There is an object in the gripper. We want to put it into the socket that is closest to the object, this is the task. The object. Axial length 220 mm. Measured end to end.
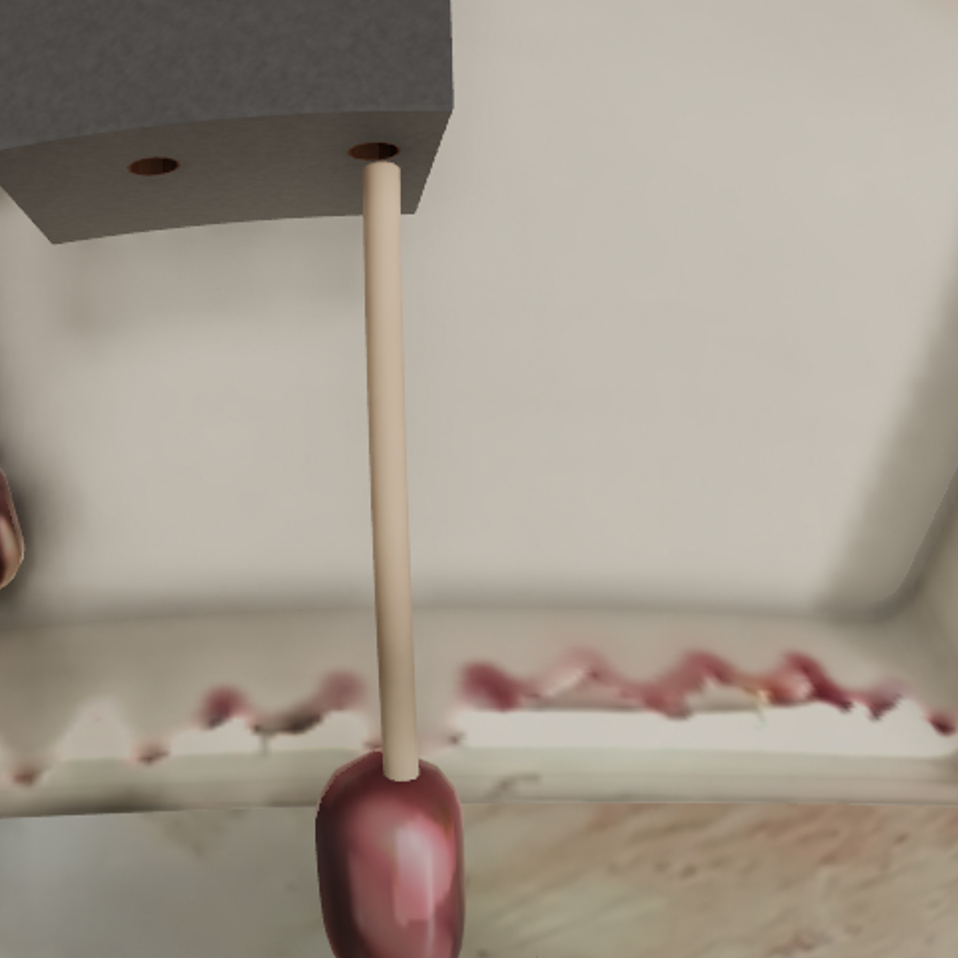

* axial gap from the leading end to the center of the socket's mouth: 3 mm
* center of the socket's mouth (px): (374, 151)
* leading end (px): (381, 166)
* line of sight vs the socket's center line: 68°
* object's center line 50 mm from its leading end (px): (392, 586)
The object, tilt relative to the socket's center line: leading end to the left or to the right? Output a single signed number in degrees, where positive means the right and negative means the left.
0
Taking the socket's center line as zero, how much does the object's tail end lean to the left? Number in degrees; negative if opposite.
0
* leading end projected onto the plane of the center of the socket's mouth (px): (380, 144)
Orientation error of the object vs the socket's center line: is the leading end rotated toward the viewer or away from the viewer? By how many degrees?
toward, 1°
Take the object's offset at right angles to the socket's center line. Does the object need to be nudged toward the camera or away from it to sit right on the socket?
Away from it
